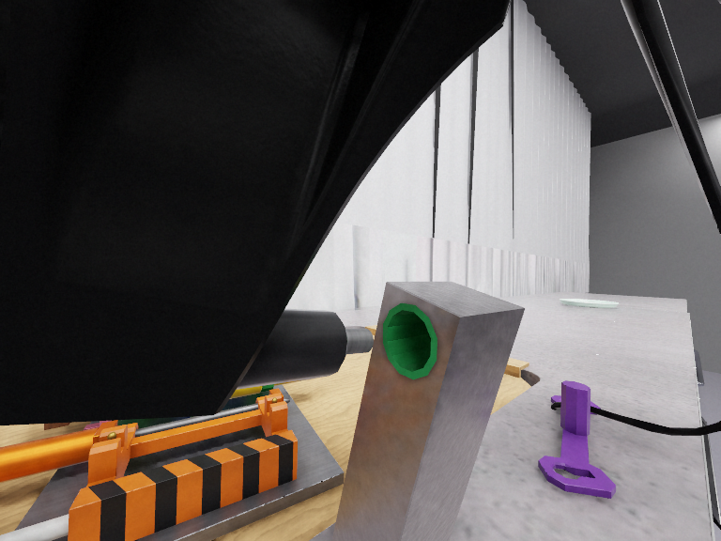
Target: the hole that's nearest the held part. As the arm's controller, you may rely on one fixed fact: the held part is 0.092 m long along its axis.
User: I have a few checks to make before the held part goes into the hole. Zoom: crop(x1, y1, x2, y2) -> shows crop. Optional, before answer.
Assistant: crop(260, 190, 510, 440)
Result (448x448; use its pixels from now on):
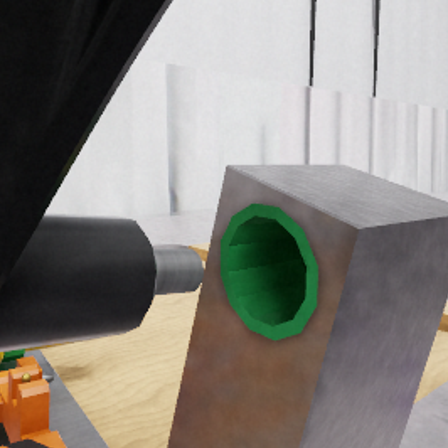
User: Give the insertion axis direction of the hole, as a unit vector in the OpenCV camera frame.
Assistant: [0.80, 0.02, 0.60]
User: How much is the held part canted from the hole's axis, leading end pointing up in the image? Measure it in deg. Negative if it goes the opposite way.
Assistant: -5
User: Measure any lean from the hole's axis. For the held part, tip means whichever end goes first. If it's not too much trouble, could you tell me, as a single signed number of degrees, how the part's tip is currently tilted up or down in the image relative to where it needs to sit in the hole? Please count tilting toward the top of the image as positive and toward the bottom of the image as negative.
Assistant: -5°
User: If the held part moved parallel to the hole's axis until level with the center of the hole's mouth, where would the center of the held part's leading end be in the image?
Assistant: (262, 258)
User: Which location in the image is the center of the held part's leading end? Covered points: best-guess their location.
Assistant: (190, 270)
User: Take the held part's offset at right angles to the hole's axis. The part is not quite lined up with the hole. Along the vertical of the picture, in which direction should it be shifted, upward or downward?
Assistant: Downward
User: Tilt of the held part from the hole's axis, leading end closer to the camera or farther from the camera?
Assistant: Farther
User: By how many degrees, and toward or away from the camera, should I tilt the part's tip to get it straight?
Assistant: 5 degrees, toward the camera.
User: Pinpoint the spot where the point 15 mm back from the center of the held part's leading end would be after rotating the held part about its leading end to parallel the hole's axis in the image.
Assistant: (95, 286)
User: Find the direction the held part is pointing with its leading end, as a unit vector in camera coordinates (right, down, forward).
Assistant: [0.76, 0.13, 0.64]
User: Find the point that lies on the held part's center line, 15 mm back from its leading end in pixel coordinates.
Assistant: (99, 274)
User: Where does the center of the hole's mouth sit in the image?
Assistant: (263, 269)
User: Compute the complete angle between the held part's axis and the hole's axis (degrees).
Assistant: 7
